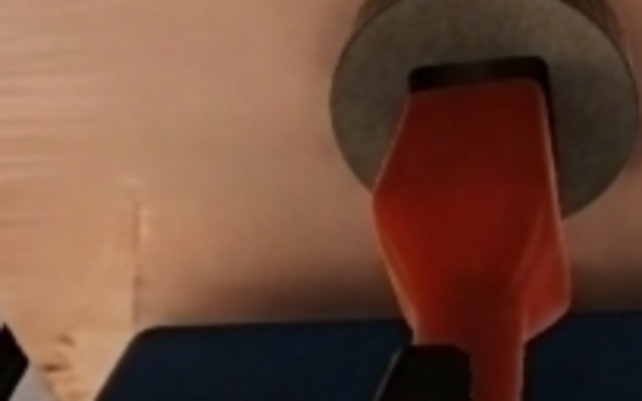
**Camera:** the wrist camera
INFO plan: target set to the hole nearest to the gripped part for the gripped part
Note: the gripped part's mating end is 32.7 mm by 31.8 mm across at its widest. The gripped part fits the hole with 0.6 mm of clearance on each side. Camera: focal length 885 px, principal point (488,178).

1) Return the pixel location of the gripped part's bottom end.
(481,144)
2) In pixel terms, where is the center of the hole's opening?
(483,122)
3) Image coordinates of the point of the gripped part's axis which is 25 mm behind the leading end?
(477,208)
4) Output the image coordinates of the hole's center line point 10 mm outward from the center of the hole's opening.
(481,147)
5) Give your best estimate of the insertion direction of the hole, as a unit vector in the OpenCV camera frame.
[0.04, -0.61, 0.79]
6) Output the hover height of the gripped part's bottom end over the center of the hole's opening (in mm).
8.6
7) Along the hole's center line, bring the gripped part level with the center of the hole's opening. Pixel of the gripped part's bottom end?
(483,123)
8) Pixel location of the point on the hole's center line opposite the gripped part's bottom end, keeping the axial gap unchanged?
(482,143)
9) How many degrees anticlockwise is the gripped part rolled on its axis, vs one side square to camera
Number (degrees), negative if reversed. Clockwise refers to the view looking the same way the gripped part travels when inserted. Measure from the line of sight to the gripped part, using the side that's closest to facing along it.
+13
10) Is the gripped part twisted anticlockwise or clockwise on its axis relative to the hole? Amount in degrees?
2° anticlockwise
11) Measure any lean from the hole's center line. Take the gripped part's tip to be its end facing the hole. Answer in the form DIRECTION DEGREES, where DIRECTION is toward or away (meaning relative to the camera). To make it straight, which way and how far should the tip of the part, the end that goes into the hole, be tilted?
toward 4
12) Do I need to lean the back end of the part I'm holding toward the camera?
No.
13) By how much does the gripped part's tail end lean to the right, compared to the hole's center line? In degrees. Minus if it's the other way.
0
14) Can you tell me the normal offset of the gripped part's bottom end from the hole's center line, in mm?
0.2
